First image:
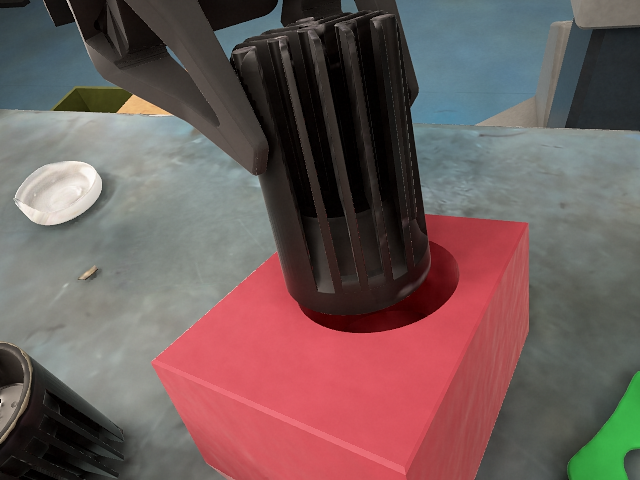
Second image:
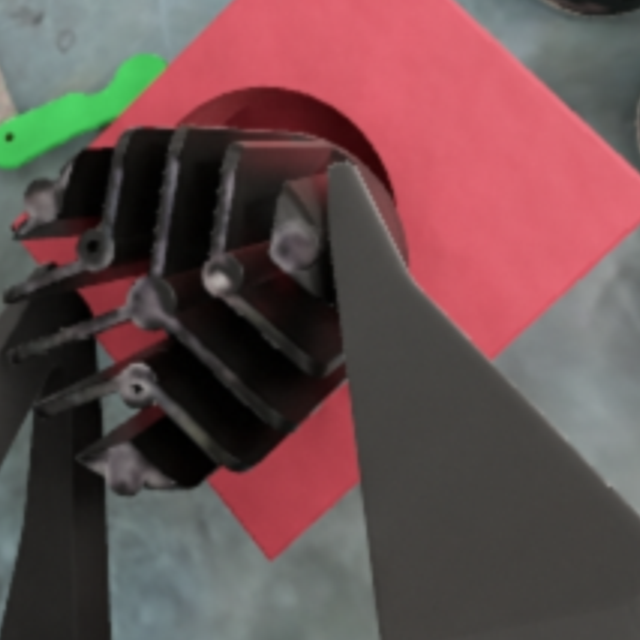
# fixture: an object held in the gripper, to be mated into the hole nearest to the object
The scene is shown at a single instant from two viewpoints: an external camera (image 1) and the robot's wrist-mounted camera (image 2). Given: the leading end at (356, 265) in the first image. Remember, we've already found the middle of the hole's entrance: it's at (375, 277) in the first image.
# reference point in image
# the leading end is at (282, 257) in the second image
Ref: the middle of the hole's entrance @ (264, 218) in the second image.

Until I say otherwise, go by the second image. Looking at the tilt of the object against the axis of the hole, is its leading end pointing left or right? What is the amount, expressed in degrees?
right, 0.7°
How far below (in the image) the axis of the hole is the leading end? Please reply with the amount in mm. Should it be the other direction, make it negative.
7
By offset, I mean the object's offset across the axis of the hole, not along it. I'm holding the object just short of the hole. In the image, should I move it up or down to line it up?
up
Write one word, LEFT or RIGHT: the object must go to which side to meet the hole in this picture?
LEFT
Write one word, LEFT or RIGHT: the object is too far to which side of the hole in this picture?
RIGHT
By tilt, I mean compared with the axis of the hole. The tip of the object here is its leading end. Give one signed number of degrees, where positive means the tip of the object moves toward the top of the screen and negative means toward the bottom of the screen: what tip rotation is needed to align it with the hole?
3.3
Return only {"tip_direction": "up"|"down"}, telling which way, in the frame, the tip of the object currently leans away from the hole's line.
{"tip_direction": "down"}
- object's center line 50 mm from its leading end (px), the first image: (328, 123)
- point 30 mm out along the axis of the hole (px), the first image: (358, 195)
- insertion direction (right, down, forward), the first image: [0.22, 0.85, 0.48]
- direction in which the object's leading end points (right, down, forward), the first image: [0.20, 0.83, 0.53]
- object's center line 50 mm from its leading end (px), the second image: (209, 282)
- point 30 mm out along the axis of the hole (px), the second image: (225, 235)
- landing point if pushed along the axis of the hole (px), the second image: (283, 256)
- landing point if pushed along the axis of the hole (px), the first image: (357, 269)
